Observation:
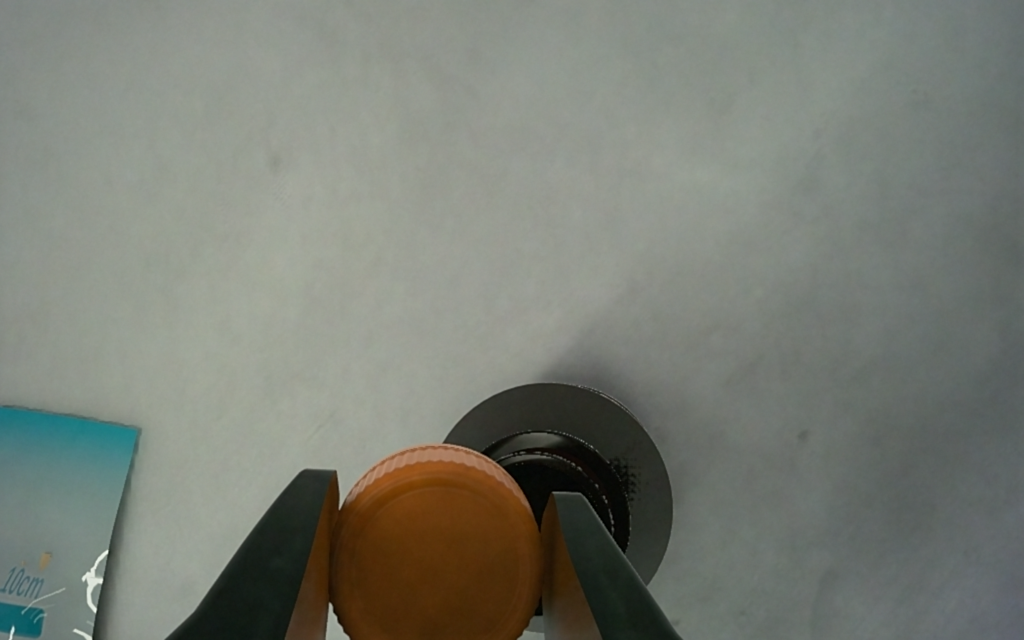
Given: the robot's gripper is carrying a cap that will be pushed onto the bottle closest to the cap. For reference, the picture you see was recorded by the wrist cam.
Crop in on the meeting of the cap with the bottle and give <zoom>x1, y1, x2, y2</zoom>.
<zoom>180, 30, 790, 640</zoom>
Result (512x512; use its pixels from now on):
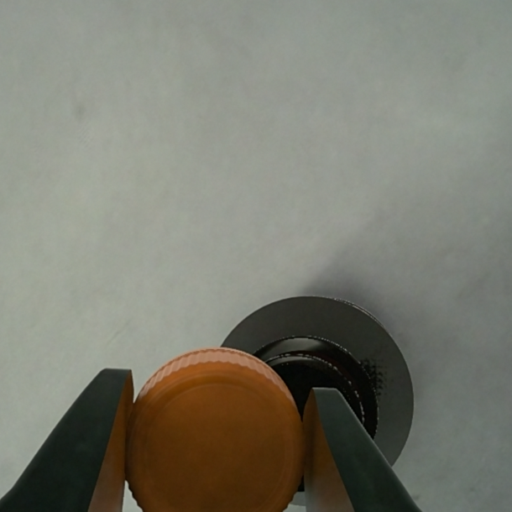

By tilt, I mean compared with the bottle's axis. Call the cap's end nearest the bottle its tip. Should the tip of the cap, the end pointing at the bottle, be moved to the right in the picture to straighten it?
Yes

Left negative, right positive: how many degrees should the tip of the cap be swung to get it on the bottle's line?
11°

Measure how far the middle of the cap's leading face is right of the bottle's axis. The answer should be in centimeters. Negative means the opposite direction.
-1.34

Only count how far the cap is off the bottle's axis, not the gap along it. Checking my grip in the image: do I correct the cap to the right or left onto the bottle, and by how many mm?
Right, 13.4 mm

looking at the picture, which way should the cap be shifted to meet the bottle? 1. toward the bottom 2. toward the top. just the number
2

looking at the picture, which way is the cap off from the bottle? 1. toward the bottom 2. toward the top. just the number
1

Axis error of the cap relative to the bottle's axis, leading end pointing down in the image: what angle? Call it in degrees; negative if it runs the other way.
-3

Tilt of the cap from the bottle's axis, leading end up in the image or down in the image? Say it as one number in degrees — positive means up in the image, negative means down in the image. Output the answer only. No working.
3

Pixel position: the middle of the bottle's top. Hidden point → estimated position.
[295, 423]

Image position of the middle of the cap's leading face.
[214, 431]

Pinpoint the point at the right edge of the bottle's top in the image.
[363, 424]

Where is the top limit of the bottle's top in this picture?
[295, 354]

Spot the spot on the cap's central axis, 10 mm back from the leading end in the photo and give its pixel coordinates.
[214, 445]

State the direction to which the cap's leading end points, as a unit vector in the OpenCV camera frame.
[-0.08, 0.01, 1.00]

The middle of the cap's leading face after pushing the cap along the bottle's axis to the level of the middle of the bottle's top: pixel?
[219, 427]
